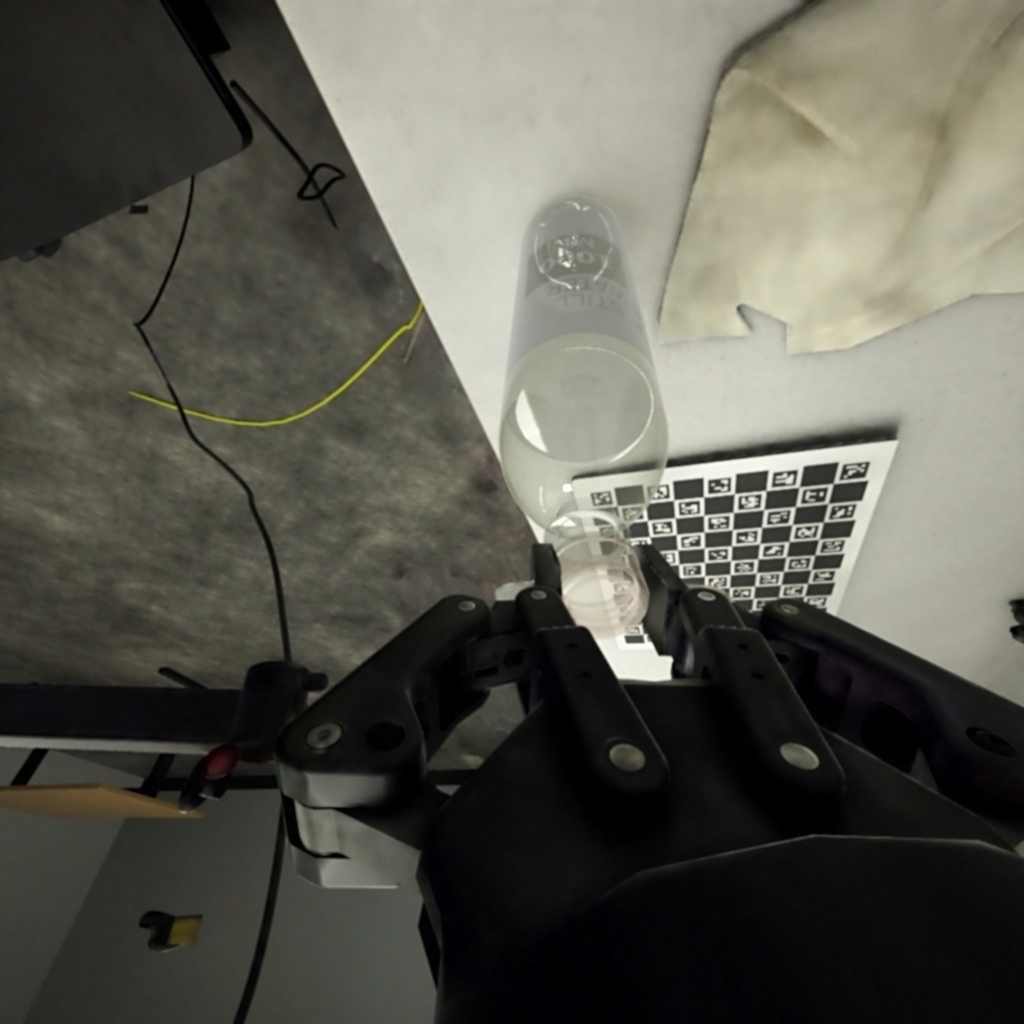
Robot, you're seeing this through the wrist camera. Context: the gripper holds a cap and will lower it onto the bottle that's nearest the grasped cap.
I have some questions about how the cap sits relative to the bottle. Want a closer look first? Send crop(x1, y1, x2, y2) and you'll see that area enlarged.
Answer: crop(500, 500, 670, 670)
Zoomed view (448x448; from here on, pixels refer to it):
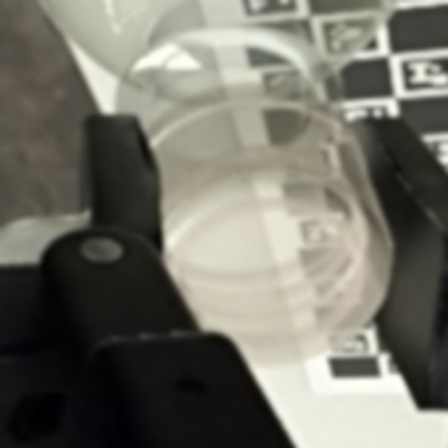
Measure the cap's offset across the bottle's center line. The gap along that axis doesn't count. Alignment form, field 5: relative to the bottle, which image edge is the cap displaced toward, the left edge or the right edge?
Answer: Right edge
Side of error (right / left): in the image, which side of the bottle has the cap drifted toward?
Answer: Right
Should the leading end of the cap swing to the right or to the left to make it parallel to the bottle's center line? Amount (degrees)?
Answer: right, 6°
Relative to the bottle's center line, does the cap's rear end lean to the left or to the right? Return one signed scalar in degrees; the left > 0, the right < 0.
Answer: -6
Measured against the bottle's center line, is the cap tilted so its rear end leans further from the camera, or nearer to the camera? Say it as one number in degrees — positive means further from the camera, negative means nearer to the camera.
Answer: -16
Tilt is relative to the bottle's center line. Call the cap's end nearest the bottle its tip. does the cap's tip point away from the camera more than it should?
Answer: yes
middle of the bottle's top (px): (228, 117)
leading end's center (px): (243, 181)
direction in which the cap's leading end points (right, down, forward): [-0.01, -0.52, 0.85]
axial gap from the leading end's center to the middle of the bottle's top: 11.1 mm
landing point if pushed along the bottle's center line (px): (239, 113)
